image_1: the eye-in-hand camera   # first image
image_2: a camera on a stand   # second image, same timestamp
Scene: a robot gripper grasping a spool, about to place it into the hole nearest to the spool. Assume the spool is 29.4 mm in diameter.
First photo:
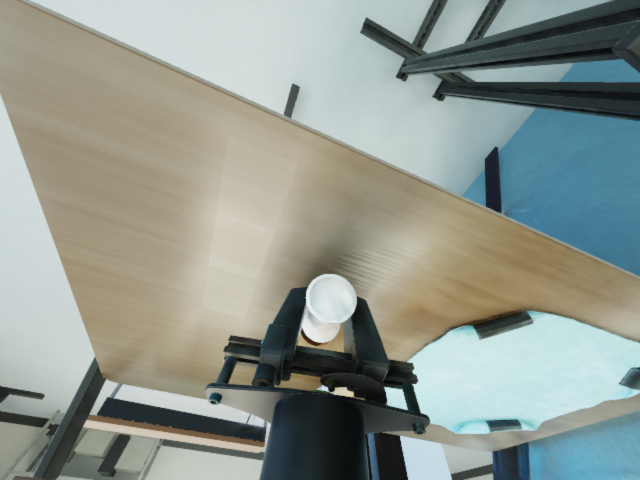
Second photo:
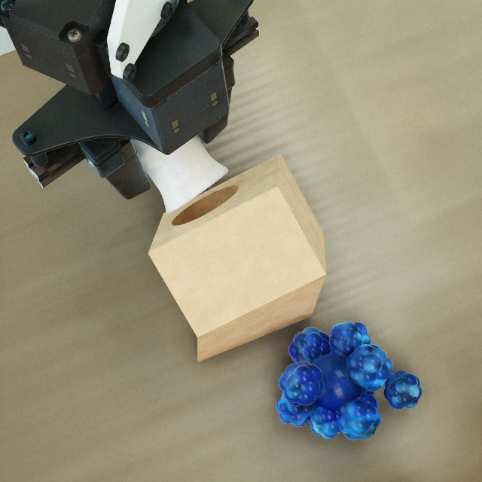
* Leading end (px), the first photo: (321, 321)
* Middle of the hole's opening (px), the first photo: (318, 324)
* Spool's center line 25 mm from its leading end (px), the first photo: (325, 311)
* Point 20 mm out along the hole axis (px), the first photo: (323, 322)
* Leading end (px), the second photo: (198, 192)
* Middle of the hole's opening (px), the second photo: (205, 205)
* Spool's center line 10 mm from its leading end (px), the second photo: (183, 171)
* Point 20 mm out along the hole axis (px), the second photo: (180, 161)
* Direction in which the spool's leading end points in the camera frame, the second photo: [0.58, 0.81, 0.10]
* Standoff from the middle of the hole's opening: 5 mm
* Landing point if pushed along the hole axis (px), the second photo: (205, 204)
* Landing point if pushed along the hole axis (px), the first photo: (319, 322)

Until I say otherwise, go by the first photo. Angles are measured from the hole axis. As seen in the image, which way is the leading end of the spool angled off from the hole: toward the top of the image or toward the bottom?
bottom

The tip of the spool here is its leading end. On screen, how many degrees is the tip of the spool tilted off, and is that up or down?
10°, down

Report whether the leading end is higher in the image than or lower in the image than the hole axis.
Higher

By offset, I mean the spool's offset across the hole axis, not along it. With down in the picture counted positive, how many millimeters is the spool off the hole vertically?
-2 mm

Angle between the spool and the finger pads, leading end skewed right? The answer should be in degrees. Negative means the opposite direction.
0
